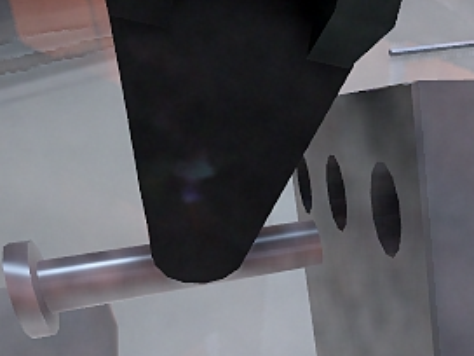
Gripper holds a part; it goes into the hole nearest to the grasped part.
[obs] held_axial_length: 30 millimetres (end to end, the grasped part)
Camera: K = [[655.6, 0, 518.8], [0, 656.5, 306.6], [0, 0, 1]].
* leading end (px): (316, 242)
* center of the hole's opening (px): (336, 193)
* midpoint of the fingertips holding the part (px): (188, 269)
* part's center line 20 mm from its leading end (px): (131, 272)
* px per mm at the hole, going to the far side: 1.8
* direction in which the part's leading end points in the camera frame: [0.88, -0.21, 0.42]
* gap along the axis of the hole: 4 mm
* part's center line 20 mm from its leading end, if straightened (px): (128, 265)
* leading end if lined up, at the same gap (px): (302, 196)
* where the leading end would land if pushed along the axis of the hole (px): (351, 237)
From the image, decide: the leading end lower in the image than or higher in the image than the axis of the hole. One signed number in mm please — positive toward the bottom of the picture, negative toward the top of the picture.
6
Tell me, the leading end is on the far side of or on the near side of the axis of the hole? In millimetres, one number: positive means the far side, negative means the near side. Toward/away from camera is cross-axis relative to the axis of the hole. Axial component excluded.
-4
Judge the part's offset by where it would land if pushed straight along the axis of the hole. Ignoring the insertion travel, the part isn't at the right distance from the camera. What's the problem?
It's too close to the camera.
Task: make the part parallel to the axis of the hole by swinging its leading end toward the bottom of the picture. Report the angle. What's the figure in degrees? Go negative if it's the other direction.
2.4
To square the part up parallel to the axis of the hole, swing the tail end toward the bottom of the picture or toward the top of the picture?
up
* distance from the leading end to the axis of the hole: 7 mm
